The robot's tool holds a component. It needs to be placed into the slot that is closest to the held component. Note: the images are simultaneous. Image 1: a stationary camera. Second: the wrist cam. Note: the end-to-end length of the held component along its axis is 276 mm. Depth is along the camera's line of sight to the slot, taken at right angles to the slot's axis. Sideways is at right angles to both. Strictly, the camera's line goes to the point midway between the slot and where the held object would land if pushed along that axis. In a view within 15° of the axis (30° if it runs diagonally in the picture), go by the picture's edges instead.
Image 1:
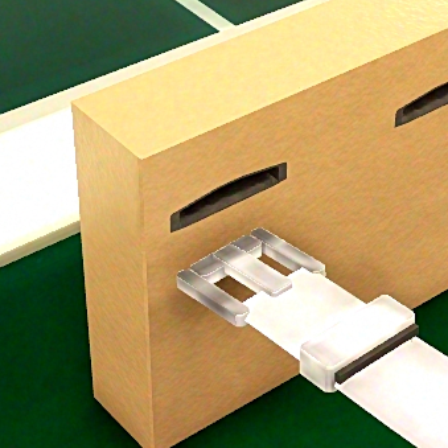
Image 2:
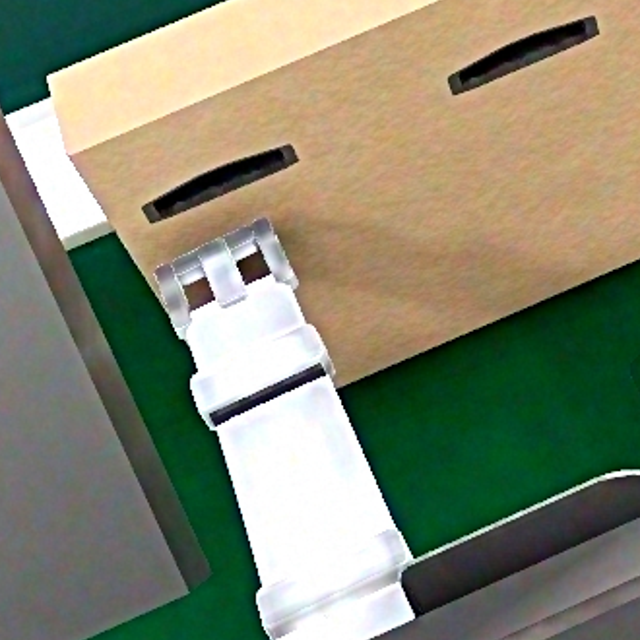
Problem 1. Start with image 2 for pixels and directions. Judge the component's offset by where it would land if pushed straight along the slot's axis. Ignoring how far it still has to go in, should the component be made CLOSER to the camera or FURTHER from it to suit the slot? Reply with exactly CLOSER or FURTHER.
CLOSER
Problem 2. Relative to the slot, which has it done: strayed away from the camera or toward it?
away
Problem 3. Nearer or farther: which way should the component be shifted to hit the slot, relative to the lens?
Nearer
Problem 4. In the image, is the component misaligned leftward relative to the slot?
Yes
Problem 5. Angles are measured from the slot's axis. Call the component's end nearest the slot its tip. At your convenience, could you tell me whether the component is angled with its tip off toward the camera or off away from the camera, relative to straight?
Away
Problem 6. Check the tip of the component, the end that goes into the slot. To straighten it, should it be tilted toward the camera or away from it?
Toward the camera
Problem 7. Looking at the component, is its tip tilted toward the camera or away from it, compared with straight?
away
